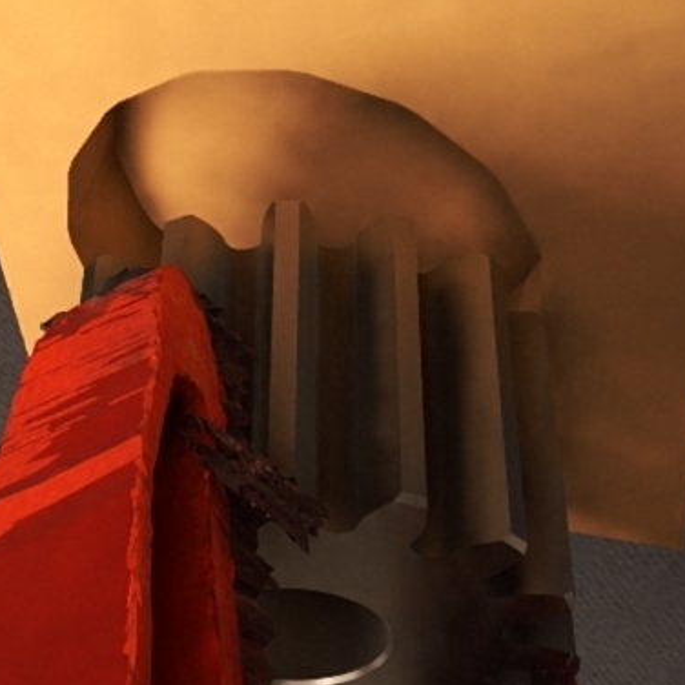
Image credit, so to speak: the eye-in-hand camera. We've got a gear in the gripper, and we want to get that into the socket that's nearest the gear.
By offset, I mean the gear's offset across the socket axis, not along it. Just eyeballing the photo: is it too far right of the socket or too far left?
It's too far right.
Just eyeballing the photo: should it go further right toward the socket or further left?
It should go further left.
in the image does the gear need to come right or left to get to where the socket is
left
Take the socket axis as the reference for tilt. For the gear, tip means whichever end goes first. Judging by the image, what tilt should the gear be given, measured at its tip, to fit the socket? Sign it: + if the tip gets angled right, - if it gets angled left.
14.4°
